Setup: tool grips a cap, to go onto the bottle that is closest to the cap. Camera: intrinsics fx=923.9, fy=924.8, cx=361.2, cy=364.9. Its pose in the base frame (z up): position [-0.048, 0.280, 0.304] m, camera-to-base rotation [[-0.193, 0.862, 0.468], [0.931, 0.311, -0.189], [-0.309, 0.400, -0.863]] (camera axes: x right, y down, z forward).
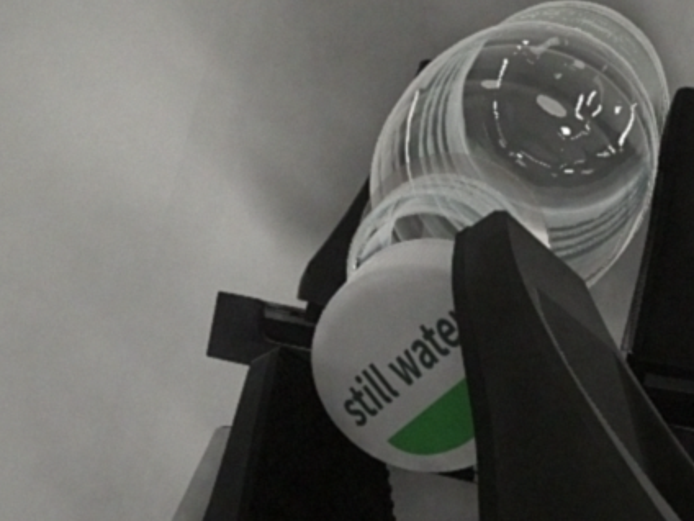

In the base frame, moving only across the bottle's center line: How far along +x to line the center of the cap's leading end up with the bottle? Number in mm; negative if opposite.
-6
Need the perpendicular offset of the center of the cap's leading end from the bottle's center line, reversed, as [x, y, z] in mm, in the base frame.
[-5.8, -4.3, 0.0]
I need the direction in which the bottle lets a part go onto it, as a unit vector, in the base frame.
[0.00, 0.00, -1.00]
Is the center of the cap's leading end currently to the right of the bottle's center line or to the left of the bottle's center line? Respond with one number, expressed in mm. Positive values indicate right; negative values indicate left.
3
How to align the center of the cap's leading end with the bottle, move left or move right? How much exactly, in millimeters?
Left, 3 mm
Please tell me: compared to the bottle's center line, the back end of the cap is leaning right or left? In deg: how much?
0 degrees
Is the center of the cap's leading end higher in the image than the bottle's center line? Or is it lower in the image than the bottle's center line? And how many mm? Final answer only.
Lower, 7 mm
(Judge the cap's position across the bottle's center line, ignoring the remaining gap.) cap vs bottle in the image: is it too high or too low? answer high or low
low
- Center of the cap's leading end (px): (436, 341)
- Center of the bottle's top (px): (425, 287)
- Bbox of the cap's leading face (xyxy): [335, 237, 545, 436]
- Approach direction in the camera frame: [0.31, -0.40, 0.86]
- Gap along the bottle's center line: 4 mm
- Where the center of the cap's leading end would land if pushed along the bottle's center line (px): (443, 331)
